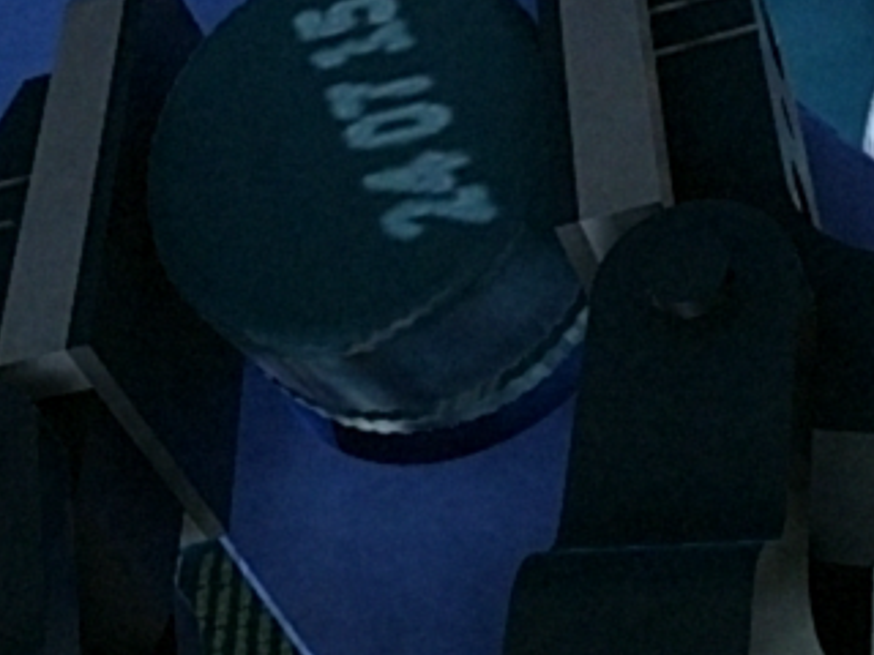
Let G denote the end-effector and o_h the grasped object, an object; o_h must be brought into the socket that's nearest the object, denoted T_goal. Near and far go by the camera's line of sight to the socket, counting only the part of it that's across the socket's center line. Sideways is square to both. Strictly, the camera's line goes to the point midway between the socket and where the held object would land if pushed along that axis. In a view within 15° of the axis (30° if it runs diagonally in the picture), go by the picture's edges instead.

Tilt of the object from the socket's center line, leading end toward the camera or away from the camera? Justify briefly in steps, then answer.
If it were straight, the object would be seen about 42° from end-on
It's seen about 28° from end-on
Its tail end leans 42 - 28 = 14° toward the camera, so its leading end points away from the camera
Answer: away

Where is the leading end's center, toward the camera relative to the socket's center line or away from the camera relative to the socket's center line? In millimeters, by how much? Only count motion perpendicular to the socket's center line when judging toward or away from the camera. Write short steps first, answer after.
Leading end at (425, 226), socket at (456, 268)
Gap along the axis ≈ 13.1 mm
Pushed straight in, it lands at (498, 314)
Its miss has a component of 61.6 px toward the camera
Scale that way ≈ 9.73 px/mm
Offset = 61.6 / 9.73 = 6.3 mm
Answer: toward, 6.3 mm
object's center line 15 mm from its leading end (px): (358, 149)
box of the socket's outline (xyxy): [269, 92, 655, 464]
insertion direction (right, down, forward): [0.43, 0.62, 0.66]
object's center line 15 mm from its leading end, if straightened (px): (332, 114)
